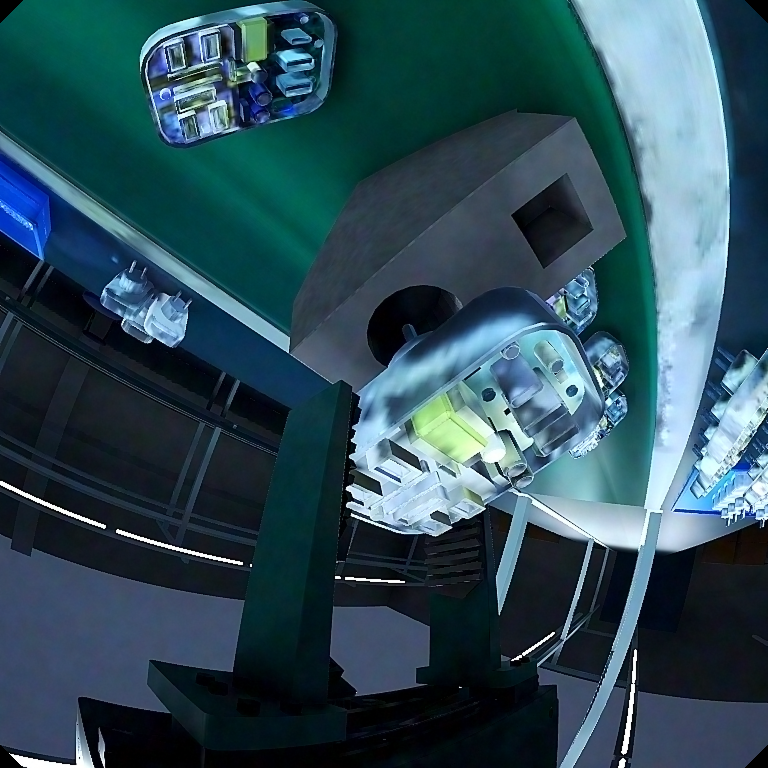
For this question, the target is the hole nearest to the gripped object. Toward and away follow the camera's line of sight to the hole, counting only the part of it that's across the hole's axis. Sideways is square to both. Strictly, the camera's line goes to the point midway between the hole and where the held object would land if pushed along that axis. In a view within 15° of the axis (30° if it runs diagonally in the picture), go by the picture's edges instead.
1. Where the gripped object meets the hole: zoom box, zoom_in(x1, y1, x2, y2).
zoom_in(270, 230, 610, 570)
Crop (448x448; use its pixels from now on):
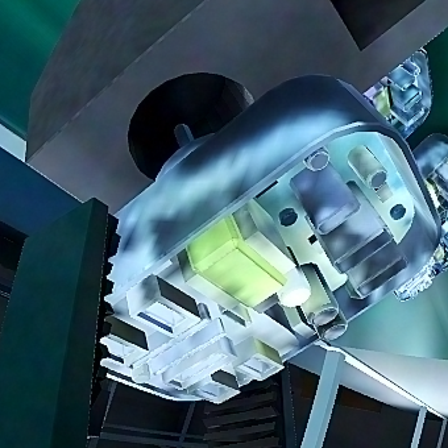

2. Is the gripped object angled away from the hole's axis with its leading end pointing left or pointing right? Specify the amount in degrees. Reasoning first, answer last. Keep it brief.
Leading end at x=199, y=146
50 mm back along its center line: x=254, y=270
If it were straight, that would be at x=252, y=271
The difference has a component of 1.9 px right
At about 4.45 px/mm, that's 1.9 / 4.45 = 0.4 mm
Its rear end leans asin(0.4 / 50) = 0° that way
Answer: 0°

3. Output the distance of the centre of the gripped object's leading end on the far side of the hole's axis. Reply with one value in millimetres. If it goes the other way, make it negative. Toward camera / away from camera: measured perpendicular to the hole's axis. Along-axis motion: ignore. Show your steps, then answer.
Leading end at x=199, y=146, hole at x=194, y=133
Gap along the axis ≈ 1.1 mm
Pushed straight in, it lands at x=199, y=144
Its miss has a component of 11.8 px to the far side
Scale that way ≈ 2.7 px/mm
Offset = 11.8 / 2.7 = 4.4 mm
Answer: 4.4

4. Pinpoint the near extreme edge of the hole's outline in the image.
x=169, y=78

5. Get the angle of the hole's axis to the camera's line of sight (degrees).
35°

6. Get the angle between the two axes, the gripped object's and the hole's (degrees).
0°
